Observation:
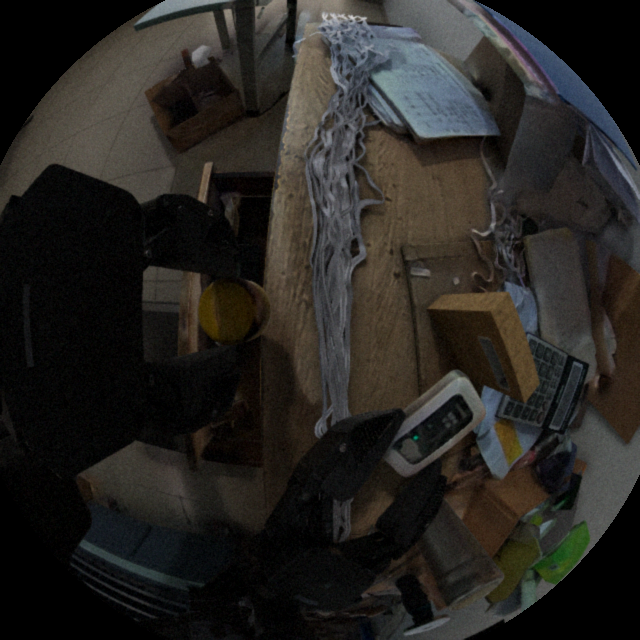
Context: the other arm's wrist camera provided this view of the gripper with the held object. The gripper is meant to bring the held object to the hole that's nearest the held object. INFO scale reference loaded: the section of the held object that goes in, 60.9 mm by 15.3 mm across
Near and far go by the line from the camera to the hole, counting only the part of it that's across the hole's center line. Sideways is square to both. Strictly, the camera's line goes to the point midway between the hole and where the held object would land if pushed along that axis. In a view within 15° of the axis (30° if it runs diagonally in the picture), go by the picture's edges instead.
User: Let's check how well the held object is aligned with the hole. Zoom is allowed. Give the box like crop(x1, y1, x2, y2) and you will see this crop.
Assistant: crop(320, 310, 520, 510)
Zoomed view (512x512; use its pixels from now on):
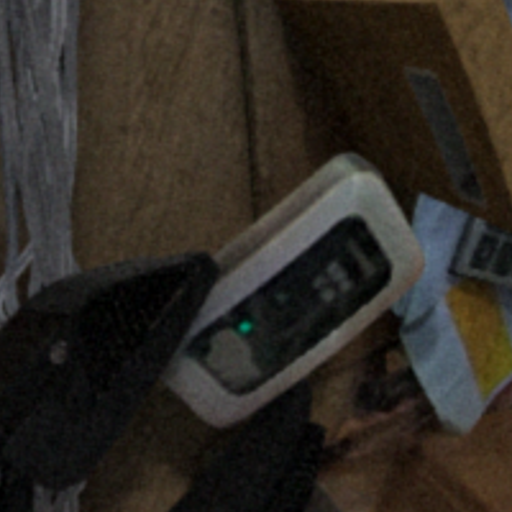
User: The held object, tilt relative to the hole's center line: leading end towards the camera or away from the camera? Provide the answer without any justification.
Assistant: towards
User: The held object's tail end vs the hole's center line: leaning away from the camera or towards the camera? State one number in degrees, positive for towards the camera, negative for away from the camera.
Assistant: -8
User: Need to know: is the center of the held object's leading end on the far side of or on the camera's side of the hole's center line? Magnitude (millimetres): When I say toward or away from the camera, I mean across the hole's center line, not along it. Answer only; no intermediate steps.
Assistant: camera's side, 5 mm
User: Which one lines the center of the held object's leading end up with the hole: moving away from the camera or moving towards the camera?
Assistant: away
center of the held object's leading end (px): [395, 206]
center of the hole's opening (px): [449, 140]
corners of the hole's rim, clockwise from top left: [405, 72], [436, 78], [486, 204], [457, 192]
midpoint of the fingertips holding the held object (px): [272, 305]
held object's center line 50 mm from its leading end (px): [283, 302]
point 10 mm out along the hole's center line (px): [432, 159]
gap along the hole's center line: 35 mm
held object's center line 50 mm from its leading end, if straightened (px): [289, 307]
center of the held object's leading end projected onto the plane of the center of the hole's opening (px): [456, 139]
